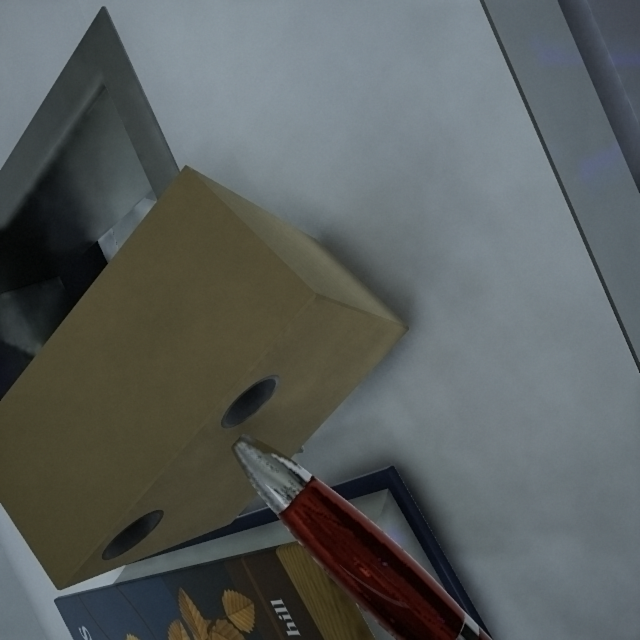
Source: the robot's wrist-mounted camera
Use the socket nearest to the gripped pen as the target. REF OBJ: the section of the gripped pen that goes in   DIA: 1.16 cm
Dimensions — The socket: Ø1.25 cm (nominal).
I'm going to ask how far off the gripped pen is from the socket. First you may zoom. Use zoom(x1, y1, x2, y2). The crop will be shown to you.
zoom(110, 290, 460, 640)
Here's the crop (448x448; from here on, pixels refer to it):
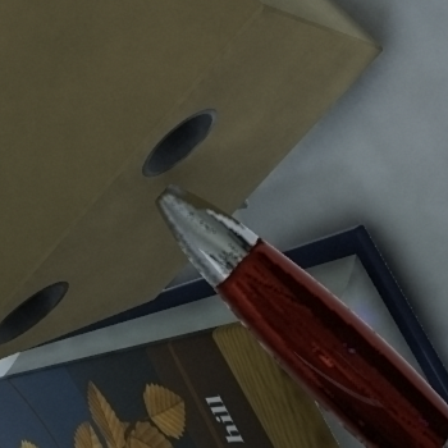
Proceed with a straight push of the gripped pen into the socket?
Not yet. Swing the gripped pen's back end 6° left and 16° to the near side, pivoting on its leading end. Move the gripped pen 7 mm right and 1 mm to the near side. Then guide it straight in.
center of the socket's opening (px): [180, 143]
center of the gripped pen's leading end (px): [162, 192]
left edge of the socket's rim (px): [148, 170]
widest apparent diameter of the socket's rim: 83 px
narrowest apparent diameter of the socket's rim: 26 px
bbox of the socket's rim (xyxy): [147, 113, 212, 172]
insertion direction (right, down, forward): [-0.66, -0.67, 0.34]
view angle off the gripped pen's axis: 89°
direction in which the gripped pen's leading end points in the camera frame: [-0.73, -0.68, 0.05]
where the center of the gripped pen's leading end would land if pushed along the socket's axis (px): [147, 174]
